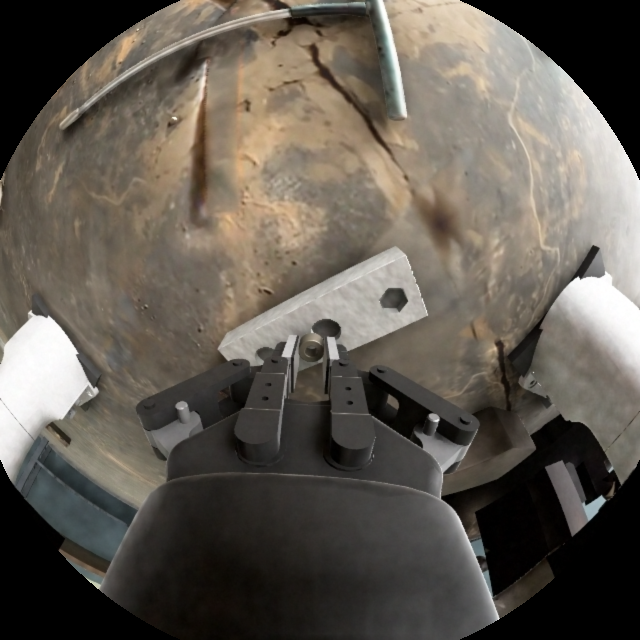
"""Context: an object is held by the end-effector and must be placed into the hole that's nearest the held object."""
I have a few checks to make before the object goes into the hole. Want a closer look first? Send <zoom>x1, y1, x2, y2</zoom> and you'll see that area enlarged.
<zoom>260, 280, 360, 380</zoom>
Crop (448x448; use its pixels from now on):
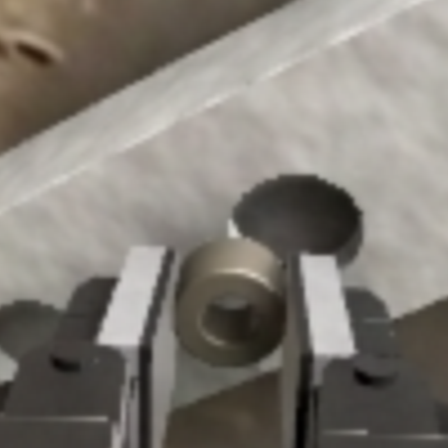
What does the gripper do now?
Swing the object's tail end 6 deg away from the viewer, pivoting on its leading end. Shift the object 9 mm to the right and 7 mm toward the viewer. Then slide it straight in.
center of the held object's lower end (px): [231, 284]
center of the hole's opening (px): [296, 232]
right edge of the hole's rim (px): [363, 235]
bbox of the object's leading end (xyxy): [176, 235, 287, 331]
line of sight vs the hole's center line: 33 deg
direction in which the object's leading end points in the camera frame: [0.00, -0.41, 0.91]
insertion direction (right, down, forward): [0.02, -0.51, 0.86]
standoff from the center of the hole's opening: 4 mm
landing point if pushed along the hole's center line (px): [233, 267]
